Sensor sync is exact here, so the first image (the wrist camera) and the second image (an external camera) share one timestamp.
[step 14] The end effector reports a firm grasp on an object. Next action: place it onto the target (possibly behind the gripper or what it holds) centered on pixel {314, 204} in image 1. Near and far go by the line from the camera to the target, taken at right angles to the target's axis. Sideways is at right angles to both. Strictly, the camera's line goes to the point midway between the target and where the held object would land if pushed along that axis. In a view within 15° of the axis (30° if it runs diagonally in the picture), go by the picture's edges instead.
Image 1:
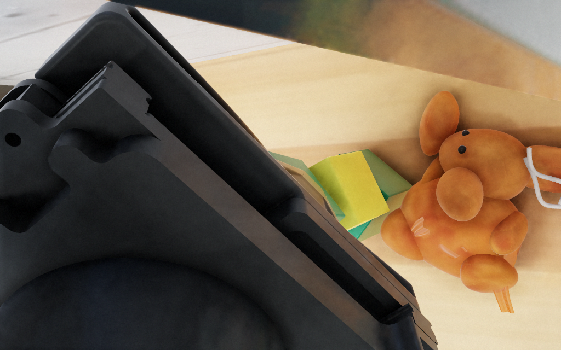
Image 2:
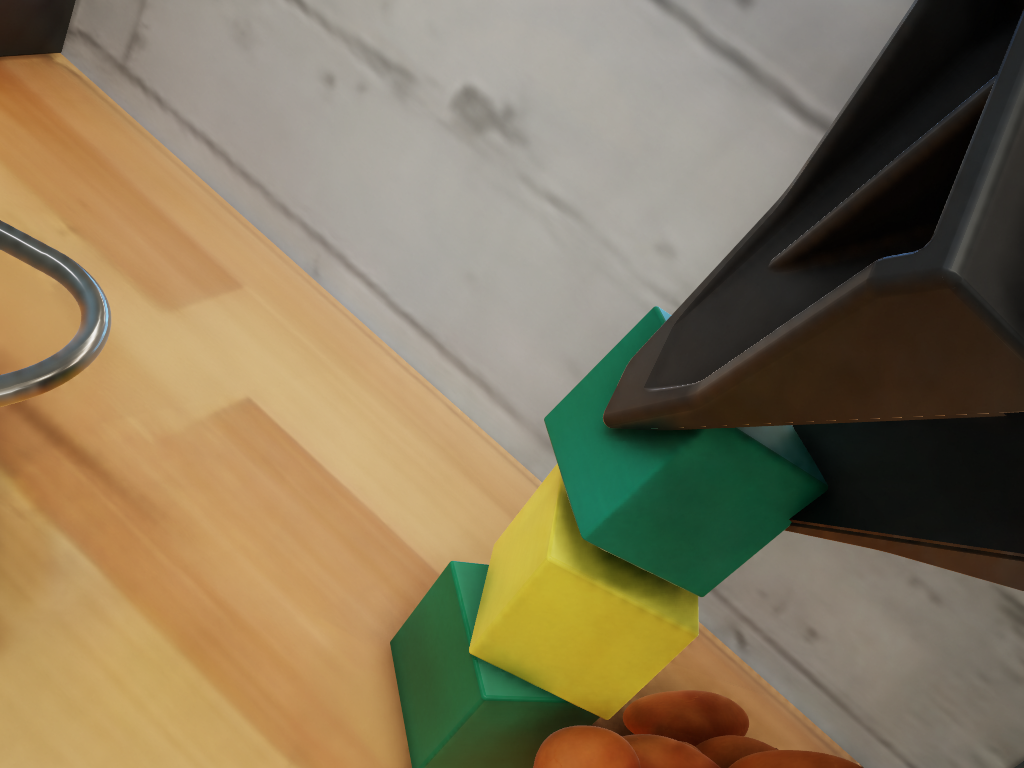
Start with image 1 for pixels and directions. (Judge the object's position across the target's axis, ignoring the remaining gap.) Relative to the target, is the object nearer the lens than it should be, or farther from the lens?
Farther
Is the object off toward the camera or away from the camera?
away from the camera
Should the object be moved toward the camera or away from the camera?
toward the camera
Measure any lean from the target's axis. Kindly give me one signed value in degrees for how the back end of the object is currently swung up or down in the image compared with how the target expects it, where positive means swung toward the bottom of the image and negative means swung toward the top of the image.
-10°
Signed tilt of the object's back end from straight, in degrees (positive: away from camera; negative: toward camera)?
-9°
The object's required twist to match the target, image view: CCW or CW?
CW
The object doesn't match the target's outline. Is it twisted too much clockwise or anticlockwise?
anticlockwise
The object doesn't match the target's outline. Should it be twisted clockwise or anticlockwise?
clockwise
